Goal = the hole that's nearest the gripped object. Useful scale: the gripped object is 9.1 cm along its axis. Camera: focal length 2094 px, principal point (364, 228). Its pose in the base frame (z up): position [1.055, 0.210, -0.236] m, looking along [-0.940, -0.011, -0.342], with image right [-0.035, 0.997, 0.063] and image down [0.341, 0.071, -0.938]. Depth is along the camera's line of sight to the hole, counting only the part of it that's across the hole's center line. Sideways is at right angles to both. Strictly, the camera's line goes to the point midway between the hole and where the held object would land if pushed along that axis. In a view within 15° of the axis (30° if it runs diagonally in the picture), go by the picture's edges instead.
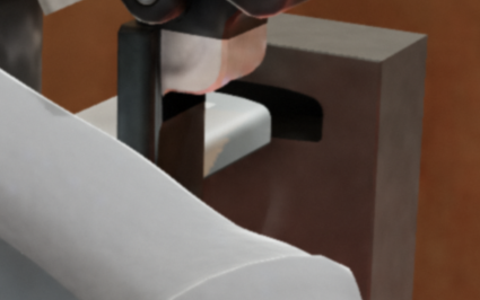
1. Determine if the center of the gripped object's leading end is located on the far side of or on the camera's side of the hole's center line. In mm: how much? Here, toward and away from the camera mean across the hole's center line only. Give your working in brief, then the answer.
Leading end at (202, 113), hole at (251, 108)
Gap along the axis ≈ 10.2 mm
Pushed straight in, it lands at (225, 100)
Its miss has a component of 18.7 px away from the camera
Scale that way ≈ 4.25 px/mm
Offset = 18.7 / 4.25 = 4.4 mm
Final answer: Far side, 4.4 mm
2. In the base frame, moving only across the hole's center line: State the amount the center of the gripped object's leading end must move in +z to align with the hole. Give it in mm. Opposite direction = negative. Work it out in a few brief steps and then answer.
Move down in the image ≈ 3.8 mm, along [0.21, 0.53, -0.82]
Move away from the camera ≈ -4.4 mm, along [-0.30, -0.76, -0.57]
z: 3.8 × -0.82 + -4.4 × -0.57 = -0.6 mm
Final answer: -0.6
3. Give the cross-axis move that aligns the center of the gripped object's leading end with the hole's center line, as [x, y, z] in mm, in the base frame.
[2.1, 5.4, -0.6]
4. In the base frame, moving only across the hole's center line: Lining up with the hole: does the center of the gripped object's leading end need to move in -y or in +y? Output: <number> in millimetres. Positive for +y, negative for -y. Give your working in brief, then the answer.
Move down in the image ≈ 3.8 mm, along [0.21, 0.53, -0.82]
Move away from the camera ≈ -4.4 mm, along [-0.30, -0.76, -0.57]
y: 3.8 × 0.53 + -4.4 × -0.76 = 5.4 mm
Final answer: +5.4
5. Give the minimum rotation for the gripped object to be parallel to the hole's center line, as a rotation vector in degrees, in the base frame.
[0, 1, 1]
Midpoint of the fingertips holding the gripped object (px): (78, 200)
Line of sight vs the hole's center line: 30°
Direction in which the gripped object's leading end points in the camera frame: [0.40, -0.28, 0.87]
